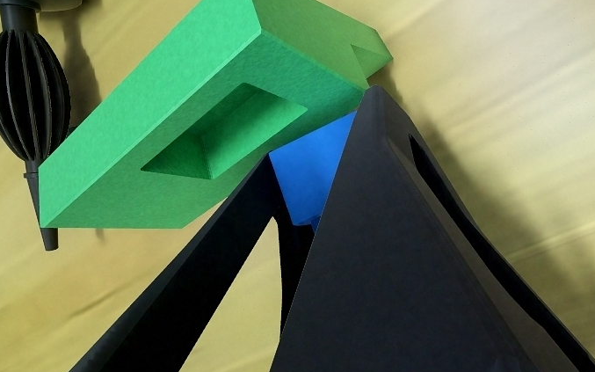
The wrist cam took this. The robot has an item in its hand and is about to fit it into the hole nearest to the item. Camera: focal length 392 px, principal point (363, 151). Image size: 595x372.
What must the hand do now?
Swing the item's rear end 7.9° nearer to the camera, pivoting on its leading end. Twist it 15.1° anticlockwise, as seen from its rear end. Shift the item 25.4 mm to the left and 7.6 mm nearer to the camera. Then guide it straight in.
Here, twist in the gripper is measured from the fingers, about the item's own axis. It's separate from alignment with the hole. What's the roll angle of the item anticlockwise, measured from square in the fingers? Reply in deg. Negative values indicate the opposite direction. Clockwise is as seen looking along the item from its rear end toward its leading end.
-15.0
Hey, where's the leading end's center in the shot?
(333, 133)
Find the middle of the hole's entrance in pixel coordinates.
(225, 139)
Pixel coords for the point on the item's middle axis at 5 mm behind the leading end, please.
(340, 150)
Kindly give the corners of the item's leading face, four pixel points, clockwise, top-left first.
(267, 153), (381, 97), (393, 114), (293, 162)
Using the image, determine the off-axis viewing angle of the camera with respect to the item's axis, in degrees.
70.9°
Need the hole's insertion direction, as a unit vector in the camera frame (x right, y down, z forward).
[-0.35, -0.85, 0.39]
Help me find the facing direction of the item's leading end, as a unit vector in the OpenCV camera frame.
[-0.37, -0.89, 0.26]
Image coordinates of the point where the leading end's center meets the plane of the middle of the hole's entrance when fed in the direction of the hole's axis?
(329, 123)
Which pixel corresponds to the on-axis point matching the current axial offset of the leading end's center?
(228, 149)
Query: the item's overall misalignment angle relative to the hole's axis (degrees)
8.1°
